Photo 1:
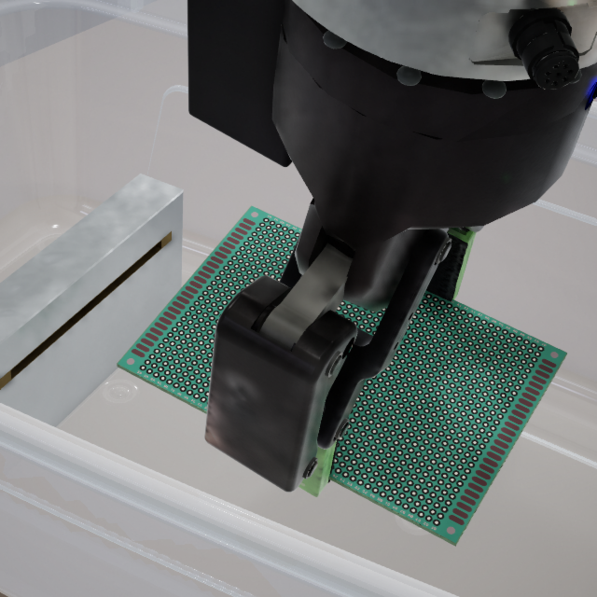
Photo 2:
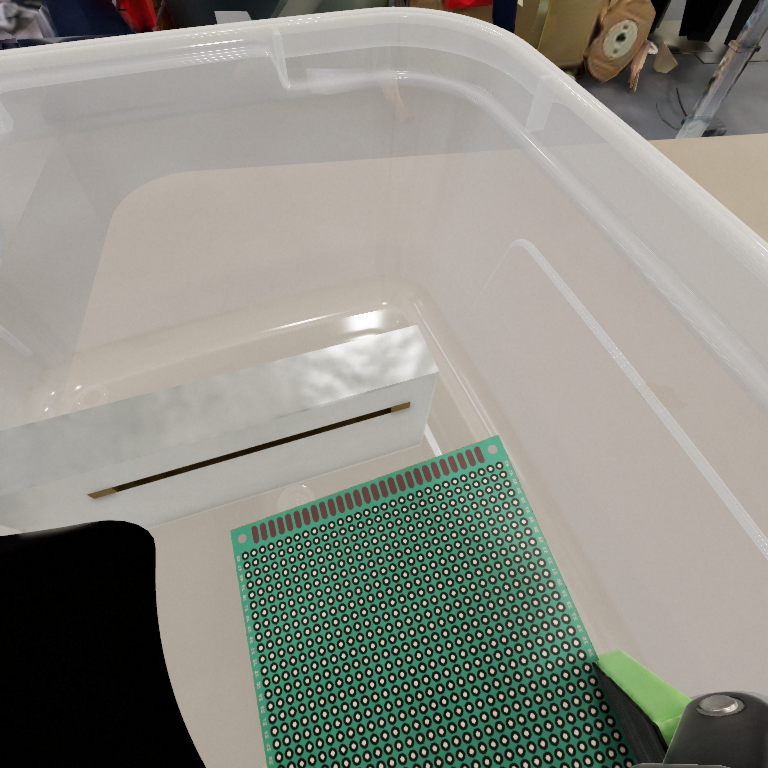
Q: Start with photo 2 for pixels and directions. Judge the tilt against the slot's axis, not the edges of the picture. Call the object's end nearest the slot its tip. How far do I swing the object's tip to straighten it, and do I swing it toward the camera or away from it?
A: 5°, away from the camera
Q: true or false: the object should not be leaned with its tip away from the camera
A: false
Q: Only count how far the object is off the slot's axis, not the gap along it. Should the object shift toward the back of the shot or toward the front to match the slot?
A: Toward the back
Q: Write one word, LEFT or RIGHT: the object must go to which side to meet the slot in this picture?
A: LEFT
